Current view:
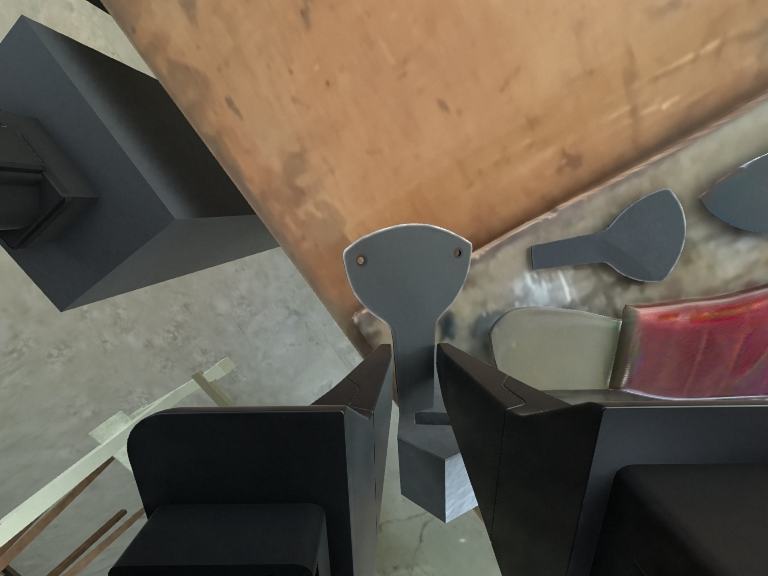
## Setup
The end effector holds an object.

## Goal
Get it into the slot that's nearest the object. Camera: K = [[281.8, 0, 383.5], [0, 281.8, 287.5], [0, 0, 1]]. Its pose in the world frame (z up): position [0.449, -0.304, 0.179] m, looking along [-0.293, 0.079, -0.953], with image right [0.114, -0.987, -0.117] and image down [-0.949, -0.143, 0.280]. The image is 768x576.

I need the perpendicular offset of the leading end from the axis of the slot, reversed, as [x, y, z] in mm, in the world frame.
[1.7, -9.5, -2.7]
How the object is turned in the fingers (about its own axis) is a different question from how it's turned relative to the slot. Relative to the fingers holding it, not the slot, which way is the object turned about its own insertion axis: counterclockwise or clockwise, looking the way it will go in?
Counterclockwise
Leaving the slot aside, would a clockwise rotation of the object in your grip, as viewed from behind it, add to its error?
No
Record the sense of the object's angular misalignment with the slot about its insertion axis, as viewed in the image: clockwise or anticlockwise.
anticlockwise
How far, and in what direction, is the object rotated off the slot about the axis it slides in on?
23 degrees counterclockwise
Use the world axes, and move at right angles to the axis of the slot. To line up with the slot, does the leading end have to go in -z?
yes
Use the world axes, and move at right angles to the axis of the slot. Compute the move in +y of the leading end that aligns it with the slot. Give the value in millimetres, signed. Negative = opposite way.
-9
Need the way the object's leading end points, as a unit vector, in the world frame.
[-0.98, -0.18, 0.08]
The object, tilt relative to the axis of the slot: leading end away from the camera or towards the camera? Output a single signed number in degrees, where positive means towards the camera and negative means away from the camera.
5
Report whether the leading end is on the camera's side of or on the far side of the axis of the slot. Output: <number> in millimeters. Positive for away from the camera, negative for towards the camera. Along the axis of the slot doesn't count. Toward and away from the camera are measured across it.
-3
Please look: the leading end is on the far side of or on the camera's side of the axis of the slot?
camera's side
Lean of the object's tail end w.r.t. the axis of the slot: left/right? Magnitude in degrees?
0°
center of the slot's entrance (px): [440, 418]
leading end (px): [416, 411]
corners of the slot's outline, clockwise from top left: [414, 411], [466, 413], [469, 426], [414, 424]
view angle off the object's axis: 55°
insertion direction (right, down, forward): [0.07, 0.96, 0.27]
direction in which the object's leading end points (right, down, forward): [0.06, 0.98, 0.20]
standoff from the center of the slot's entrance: 5 mm
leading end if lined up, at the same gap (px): [440, 407]
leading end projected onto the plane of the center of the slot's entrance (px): [417, 422]
